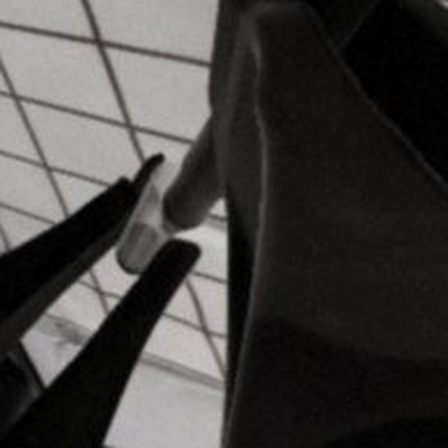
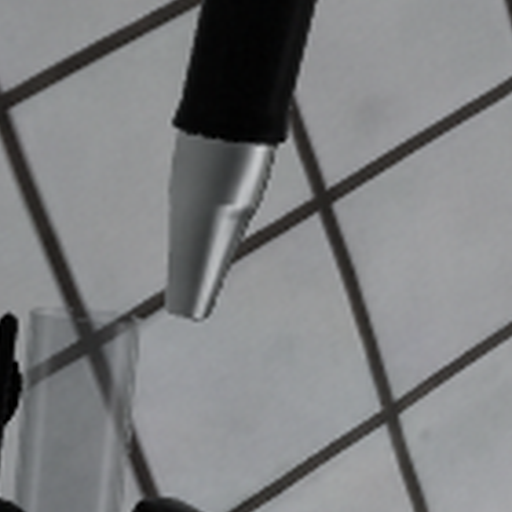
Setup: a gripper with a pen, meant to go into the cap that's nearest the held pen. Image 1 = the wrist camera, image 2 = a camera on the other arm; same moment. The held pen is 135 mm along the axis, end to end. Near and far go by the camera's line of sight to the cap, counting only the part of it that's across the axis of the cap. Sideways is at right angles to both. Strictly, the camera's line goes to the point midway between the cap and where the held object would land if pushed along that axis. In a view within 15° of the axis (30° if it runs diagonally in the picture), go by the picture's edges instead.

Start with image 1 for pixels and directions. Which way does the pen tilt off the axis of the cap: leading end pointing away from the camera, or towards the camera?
away

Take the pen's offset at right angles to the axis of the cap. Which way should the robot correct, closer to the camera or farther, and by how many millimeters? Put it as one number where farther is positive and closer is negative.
+9.5 mm

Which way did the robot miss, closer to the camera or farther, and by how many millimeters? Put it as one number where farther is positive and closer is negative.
-9.5 mm
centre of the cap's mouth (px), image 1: [174, 183]
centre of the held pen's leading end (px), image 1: [170, 226]
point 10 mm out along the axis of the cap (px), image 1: [185, 162]
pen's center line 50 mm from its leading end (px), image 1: [223, 149]
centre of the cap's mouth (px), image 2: [84, 314]
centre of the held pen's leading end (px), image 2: [186, 315]
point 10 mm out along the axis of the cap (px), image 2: [94, 204]
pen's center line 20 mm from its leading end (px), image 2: [240, 76]
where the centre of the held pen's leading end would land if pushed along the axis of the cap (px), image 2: [184, 331]
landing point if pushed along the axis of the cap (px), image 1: [168, 228]
